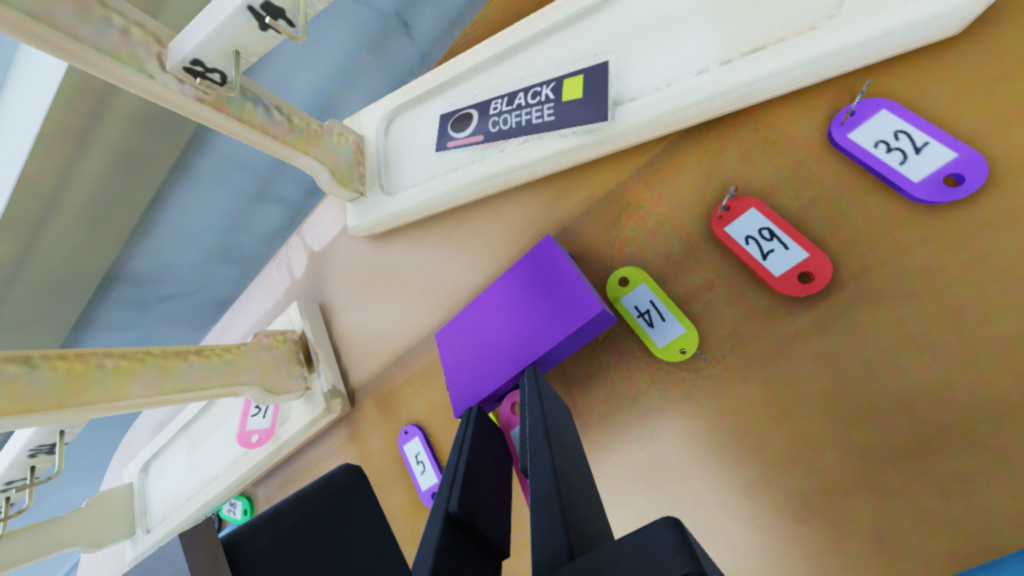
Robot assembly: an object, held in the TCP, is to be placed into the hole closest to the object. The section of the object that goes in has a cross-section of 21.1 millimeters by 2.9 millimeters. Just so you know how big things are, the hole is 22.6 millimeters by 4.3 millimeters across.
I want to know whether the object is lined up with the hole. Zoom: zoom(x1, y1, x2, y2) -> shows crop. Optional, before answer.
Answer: zoom(440, 340, 540, 440)
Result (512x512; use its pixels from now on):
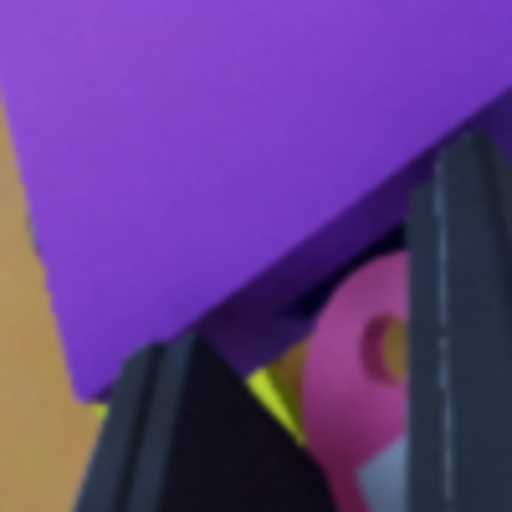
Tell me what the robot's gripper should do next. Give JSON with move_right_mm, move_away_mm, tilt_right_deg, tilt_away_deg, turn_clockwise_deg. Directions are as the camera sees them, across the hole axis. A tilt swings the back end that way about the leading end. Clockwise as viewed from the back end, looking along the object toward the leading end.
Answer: {"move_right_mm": 2.3, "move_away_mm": 1.0, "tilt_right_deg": -1, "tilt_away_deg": -1, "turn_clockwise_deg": 5}
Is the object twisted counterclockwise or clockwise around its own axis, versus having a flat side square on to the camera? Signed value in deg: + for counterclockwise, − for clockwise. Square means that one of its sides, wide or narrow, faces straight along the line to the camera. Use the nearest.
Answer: 35
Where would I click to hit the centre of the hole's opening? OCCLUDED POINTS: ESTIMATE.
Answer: [387, 246]
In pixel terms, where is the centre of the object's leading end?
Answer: [366, 272]
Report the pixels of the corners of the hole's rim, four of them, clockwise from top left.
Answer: [270, 317], [478, 166], [507, 174], [304, 321]
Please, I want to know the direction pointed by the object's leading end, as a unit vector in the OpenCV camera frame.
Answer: [-0.38, -0.71, 0.60]
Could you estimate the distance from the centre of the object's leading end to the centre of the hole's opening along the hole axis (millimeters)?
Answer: 1.6 mm
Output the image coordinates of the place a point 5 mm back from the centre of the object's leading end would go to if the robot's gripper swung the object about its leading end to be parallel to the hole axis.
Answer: [389, 331]
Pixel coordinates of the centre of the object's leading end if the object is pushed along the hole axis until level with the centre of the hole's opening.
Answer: [359, 253]
